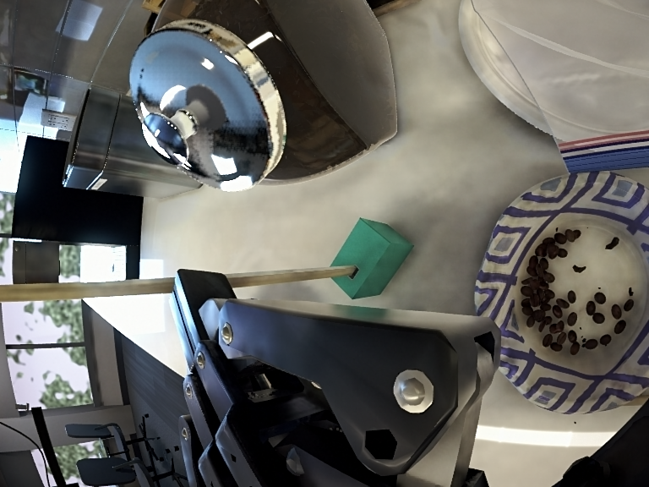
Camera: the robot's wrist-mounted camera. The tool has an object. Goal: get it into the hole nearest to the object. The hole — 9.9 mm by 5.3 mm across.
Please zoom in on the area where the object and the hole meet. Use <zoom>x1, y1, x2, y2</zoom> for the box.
<zoom>300, 220, 400, 320</zoom>
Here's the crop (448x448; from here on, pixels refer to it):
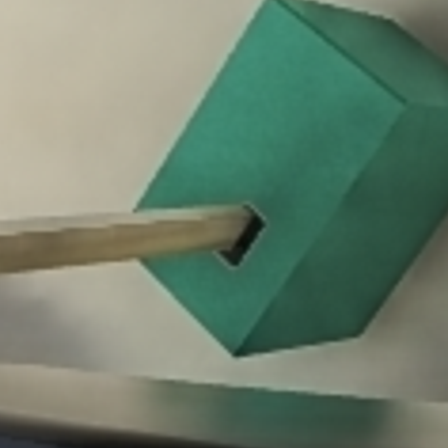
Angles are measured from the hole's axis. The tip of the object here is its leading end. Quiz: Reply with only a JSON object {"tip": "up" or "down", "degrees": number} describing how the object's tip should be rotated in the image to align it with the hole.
{"tip": "down", "degrees": 2.3}
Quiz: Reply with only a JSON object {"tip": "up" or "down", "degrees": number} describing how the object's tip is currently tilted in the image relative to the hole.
{"tip": "up", "degrees": 2.3}
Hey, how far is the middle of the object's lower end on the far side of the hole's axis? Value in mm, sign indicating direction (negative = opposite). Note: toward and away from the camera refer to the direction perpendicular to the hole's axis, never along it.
-1.9
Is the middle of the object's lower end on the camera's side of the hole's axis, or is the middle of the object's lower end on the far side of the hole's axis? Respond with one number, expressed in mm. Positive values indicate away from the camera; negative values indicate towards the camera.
-1.9
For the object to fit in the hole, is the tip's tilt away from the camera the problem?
Yes
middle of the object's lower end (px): (236, 226)
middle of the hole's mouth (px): (240, 236)
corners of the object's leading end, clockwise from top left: (241, 203), (254, 214), (230, 249), (218, 238)
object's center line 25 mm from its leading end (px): (151, 235)
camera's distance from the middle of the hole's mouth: 22.9 cm
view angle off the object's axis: 29.9°
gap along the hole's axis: 4.0 mm
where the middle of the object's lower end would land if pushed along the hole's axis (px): (249, 226)
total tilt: 4.2°
